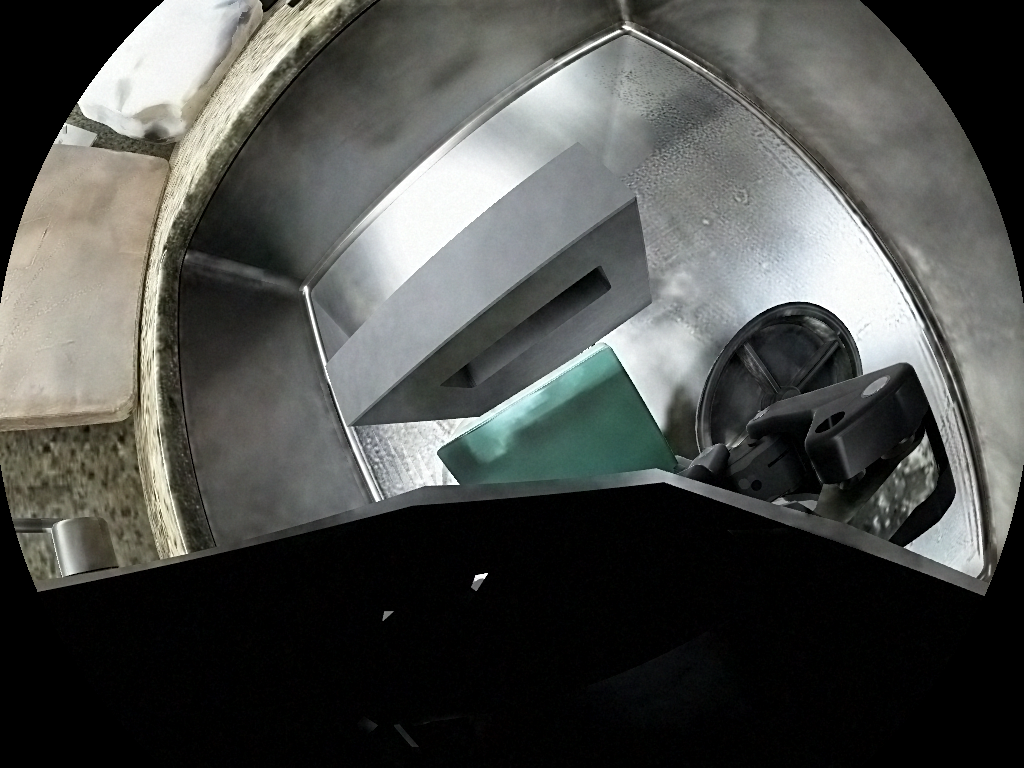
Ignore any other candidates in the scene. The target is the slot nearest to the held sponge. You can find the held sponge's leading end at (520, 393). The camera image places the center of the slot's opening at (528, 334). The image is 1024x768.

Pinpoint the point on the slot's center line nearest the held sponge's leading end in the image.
(552, 374)
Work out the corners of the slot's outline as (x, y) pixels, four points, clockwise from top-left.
(438, 386), (600, 264), (612, 288), (474, 388)
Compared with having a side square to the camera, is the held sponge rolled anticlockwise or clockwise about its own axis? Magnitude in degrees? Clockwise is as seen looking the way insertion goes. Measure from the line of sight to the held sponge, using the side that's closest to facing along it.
15° anticlockwise
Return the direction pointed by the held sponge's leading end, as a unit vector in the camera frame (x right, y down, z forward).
[-0.56, -0.82, -0.08]
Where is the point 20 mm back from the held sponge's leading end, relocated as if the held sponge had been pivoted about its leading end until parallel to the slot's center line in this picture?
(548, 442)
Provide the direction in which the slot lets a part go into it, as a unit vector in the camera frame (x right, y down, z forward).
[-0.49, -0.84, 0.25]
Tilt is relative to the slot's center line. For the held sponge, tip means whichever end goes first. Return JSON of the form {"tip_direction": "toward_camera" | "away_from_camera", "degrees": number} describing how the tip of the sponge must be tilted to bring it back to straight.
{"tip_direction": "away_from_camera", "degrees": 20}
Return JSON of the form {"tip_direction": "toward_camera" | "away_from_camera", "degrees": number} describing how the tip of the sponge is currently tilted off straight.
{"tip_direction": "toward_camera", "degrees": 20}
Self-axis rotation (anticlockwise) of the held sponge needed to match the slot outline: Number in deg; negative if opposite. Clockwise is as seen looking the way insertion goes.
4
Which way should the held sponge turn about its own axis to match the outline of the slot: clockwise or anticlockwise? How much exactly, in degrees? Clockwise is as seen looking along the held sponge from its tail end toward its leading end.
4° anticlockwise
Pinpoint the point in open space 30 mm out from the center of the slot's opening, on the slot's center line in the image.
(570, 403)
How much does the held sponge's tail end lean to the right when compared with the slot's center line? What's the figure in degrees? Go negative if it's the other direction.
3
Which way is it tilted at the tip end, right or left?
left
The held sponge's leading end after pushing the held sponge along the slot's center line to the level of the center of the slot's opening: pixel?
(496, 353)
